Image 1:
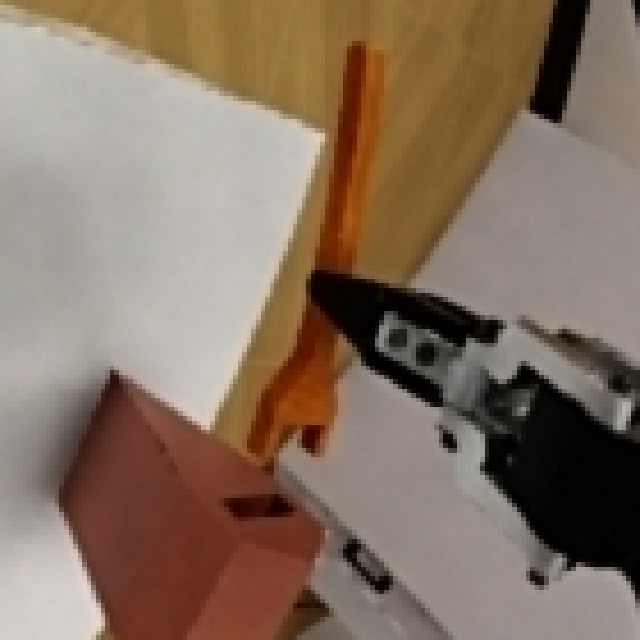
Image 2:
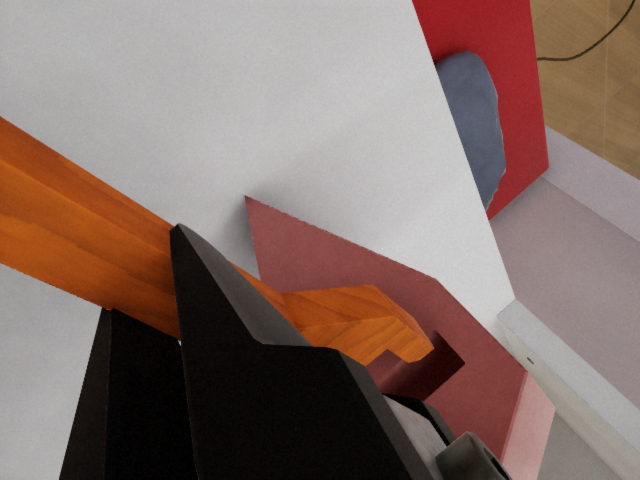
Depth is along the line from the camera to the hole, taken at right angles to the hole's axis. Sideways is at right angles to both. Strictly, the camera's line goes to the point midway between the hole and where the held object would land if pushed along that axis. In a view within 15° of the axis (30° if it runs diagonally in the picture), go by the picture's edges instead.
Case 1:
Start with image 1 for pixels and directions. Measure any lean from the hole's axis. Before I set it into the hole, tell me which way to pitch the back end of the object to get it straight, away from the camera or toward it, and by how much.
Toward the camera by 3°

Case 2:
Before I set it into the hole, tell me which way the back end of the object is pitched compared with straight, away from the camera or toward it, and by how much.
Away from the camera by 3°

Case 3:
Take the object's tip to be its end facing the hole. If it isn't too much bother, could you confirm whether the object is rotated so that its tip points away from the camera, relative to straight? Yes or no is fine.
No

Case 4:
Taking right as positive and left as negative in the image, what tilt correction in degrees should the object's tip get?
-9°

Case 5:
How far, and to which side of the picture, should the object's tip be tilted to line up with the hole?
9° to the left
